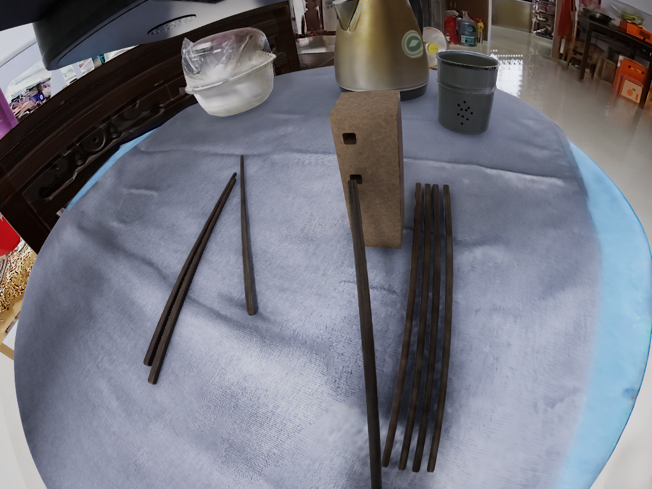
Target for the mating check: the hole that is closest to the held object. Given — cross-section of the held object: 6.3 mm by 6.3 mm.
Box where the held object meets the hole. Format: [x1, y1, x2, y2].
[300, 130, 400, 230]
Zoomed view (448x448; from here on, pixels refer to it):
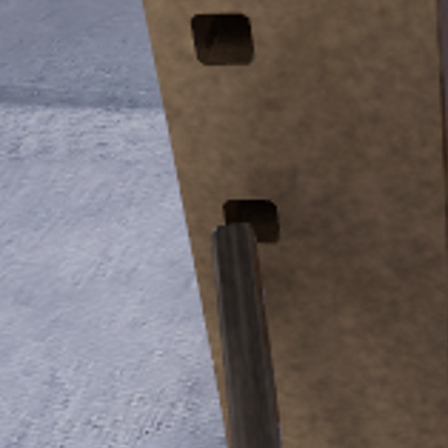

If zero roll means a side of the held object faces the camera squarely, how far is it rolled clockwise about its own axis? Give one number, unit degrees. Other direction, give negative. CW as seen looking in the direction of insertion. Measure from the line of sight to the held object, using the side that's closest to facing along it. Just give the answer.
-3

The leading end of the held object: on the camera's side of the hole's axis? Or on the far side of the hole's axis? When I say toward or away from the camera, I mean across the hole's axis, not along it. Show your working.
Leading end at (233, 231), hole at (251, 221)
Gap along the axis ≈ 13.1 mm
Pushed straight in, it lands at (248, 177)
Its miss has a component of 41.4 px towards the camera
Scale that way ≈ 5.24 px/mm
Offset = 41.4 / 5.24 = 7.9 mm
=> camera's side

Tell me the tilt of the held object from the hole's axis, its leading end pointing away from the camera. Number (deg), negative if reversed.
-10

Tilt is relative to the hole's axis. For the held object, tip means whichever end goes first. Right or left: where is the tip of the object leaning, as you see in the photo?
left

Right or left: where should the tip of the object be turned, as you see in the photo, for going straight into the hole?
right
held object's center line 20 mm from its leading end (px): (246, 349)
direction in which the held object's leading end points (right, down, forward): [-0.04, -0.89, 0.45]
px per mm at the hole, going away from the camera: 5.1
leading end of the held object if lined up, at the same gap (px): (236, 276)
